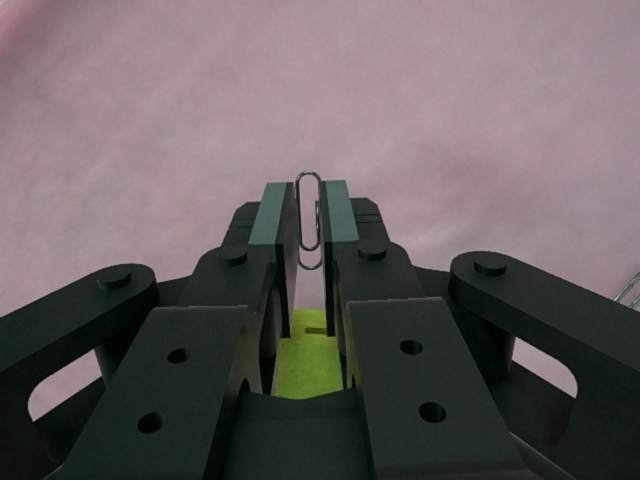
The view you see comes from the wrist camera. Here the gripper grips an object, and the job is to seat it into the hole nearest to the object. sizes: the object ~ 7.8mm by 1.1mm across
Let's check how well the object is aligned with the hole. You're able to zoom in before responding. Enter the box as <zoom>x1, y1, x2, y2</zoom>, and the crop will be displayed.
<zoom>220, 160, 430, 370</zoom>
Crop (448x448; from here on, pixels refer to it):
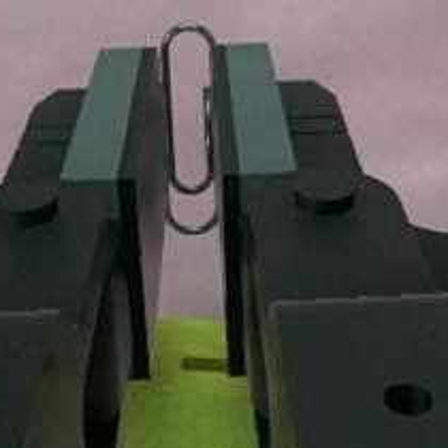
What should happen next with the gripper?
Tilt the object's rear end 3° toward the viewer, pivoting on its leading end. Roll it 9° clockwise, as seen from its rear end. Shift the object 2.3 mm to the right and 6.7 mm toward the viewer. Then push it straight in.
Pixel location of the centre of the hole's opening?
(216, 365)
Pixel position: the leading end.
(194, 235)
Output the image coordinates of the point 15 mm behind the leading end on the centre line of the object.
(188, 127)
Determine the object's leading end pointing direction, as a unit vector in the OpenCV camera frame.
[0.03, 0.92, 0.39]
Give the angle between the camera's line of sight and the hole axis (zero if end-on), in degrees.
53°
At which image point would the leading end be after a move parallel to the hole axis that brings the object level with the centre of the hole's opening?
(198, 336)
